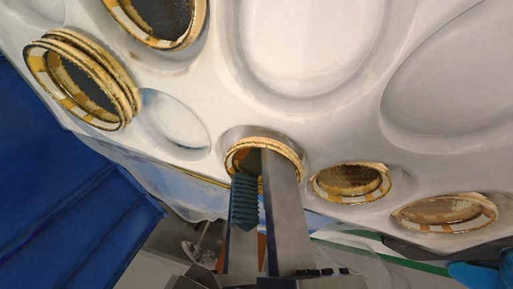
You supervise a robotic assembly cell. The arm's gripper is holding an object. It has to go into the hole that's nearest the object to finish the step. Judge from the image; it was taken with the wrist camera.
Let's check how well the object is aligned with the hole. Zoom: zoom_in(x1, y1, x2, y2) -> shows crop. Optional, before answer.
zoom_in(170, 70, 350, 250)
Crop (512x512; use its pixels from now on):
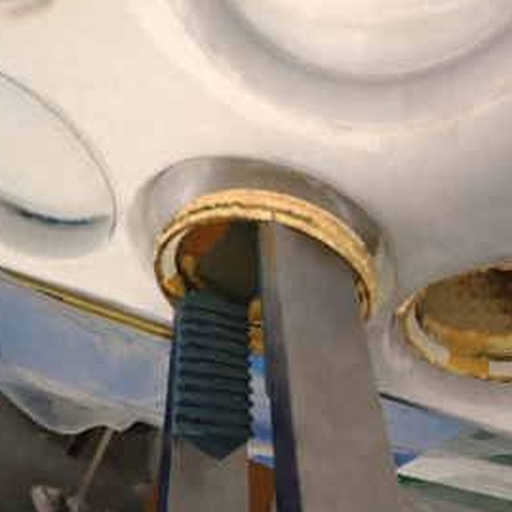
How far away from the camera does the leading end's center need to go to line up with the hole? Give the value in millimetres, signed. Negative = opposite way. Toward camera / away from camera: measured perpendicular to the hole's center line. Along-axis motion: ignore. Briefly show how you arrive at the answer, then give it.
Leading end at (265, 268), hole at (253, 263)
Gap along the axis ≈ 3.8 mm
Pushed straight in, it lands at (267, 259)
Its miss has a component of 7.5 px closer to the camera
Scale that way ≈ 2.01 px/mm
Offset = 7.5 / 2.01 = 3.7 mm
=> 3.7
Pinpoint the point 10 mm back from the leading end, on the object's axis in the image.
(258, 294)
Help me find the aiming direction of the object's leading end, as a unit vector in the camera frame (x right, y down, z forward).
[0.23, -0.66, 0.71]
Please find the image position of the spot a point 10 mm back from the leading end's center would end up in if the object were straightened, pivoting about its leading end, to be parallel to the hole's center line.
(257, 294)
